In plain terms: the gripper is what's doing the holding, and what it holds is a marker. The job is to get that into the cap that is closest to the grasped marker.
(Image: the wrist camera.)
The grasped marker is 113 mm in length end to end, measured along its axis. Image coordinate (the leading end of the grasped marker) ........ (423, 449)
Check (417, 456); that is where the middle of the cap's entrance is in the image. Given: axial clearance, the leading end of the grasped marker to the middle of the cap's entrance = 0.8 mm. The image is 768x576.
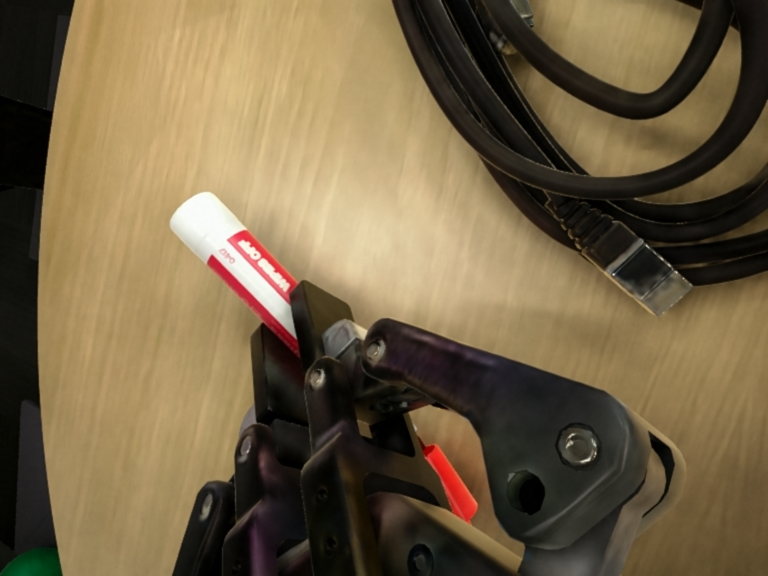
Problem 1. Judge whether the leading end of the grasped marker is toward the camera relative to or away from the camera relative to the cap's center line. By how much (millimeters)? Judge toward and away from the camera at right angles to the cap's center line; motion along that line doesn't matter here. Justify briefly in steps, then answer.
Leading end at (423, 449), cap at (417, 456)
Gap along the axis ≈ 0.8 mm
Pushed straight in, it lands at (424, 451)
Its miss has a component of 1.1 px away from the camera
Scale that way ≈ 0.63 px/mm
Offset = 1.1 / 0.63 = 1.7 mm
Answer: away, 1.7 mm
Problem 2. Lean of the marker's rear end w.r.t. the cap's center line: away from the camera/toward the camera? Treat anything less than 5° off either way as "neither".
toward
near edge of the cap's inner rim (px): (419, 461)
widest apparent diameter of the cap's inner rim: 42 px
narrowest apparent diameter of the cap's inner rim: 9 px
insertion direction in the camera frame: [0.51, 0.85, -0.14]
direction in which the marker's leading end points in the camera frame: [0.70, 0.72, 0.03]
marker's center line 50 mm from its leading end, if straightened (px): (349, 323)
